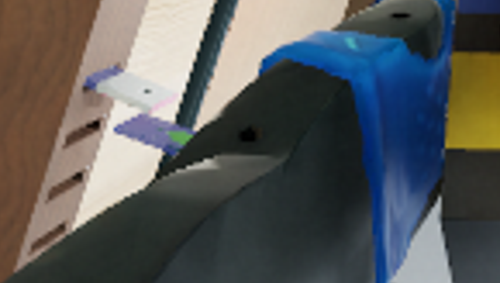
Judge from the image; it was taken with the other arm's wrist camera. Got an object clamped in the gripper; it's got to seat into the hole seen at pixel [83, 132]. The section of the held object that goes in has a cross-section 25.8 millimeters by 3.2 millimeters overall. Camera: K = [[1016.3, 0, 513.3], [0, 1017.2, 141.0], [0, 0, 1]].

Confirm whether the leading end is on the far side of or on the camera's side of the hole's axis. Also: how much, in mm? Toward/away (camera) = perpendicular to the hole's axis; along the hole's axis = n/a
Hard to tell from this view: probably between 15.0 mm to the camera's side and 2.0 mm to the far side. A closer look or another angle would help.

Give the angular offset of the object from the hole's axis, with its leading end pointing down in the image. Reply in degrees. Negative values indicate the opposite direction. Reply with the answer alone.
+3

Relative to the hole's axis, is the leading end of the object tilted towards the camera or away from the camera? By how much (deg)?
away, 1°
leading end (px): (127, 121)
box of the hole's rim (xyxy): [63, 117, 102, 149]
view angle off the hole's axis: 71°
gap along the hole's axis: 14.6 mm
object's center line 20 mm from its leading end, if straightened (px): (175, 142)
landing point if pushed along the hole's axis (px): (92, 106)
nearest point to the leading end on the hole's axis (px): (118, 147)
